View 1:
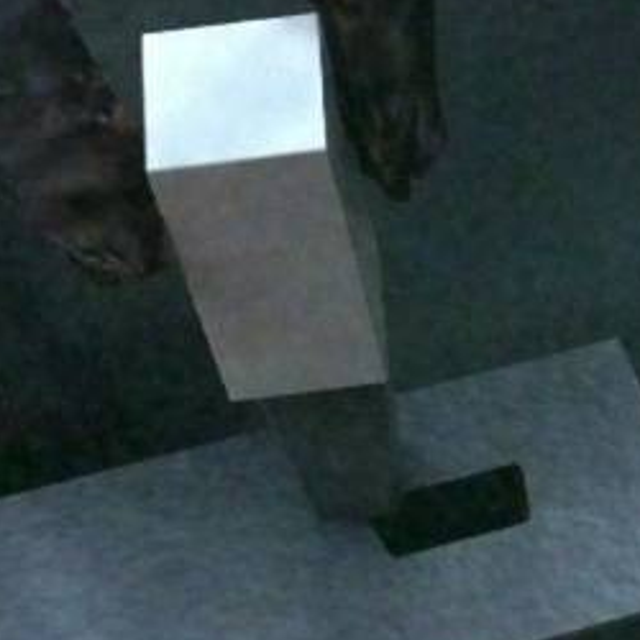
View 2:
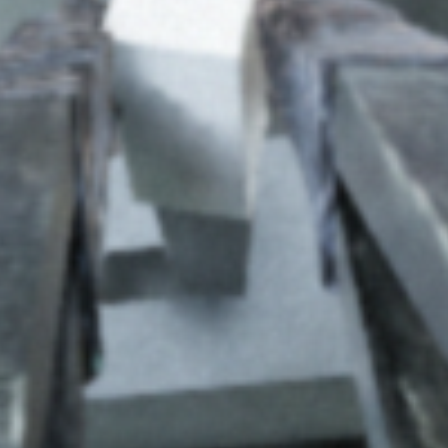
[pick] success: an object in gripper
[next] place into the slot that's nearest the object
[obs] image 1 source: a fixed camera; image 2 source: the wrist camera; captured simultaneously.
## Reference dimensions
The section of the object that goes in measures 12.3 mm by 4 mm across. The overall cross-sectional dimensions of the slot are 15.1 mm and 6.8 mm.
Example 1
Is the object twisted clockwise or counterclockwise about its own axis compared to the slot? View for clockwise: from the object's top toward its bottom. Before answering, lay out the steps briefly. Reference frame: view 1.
Across its bottom, its midline runs from (312, 509) to (407, 497)
Matched to the slot, that would run from (314, 519) to (405, 487)
So it's rolled about 13° clockwise
Answer: Clockwise
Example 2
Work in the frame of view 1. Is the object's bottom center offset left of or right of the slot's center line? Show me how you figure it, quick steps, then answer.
Bottom at (360, 503), slot at (451, 511)
Gap along the axis ≈ 2.1 mm
Pushed straight in, it lands at (361, 517)
Its miss has a component of 90.5 px left
Scale that way ≈ 11.05 px/mm
Offset = 90.5 / 11.05 = 8.2 mm
Answer: Left
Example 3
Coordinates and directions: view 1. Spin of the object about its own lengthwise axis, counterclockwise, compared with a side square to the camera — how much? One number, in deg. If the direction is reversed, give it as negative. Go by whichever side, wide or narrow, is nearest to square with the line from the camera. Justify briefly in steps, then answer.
Across its bottom, its midline runs from (312, 509) to (407, 497)
Square to the camera, that would run from (313, 518) to (406, 489)
So it's rolled about 11° clockwise
Answer: -11
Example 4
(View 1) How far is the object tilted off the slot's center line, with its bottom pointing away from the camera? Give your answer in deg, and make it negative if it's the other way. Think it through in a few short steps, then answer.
Bottom at (360, 503)
50 mm back along its center line: (269, 210)
If it were straight, that would be at (328, 117)
The difference has a component of 80.6 px toward the camera
At about 9.58 px/mm, that's 80.6 / 9.58 = 8.4 mm
Its top leans asin(8.4 / 50) = 10° that way, so its bottom points away from the camera
Answer: 10
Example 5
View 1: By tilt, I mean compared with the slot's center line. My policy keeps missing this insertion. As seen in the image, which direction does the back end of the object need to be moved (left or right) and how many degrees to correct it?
Right, 5 degrees
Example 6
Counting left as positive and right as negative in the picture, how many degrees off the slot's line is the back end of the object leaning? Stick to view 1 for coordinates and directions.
5°
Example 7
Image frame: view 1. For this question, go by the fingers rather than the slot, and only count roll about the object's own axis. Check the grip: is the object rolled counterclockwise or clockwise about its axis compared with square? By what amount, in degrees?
Clockwise, 15 deg
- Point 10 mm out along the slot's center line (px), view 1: (448, 444)
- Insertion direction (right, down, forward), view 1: [-0.04, 0.64, 0.77]
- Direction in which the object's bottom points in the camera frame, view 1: [0.04, 0.50, 0.87]
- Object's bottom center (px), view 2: (214, 278)
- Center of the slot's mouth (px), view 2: (154, 272)
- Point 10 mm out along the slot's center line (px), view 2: (138, 252)
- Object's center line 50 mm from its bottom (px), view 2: (191, 78)
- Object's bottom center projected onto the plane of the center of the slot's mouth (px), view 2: (216, 282)
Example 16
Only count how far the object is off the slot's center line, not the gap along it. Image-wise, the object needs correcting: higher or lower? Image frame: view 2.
Higher
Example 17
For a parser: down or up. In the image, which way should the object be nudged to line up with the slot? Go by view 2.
up
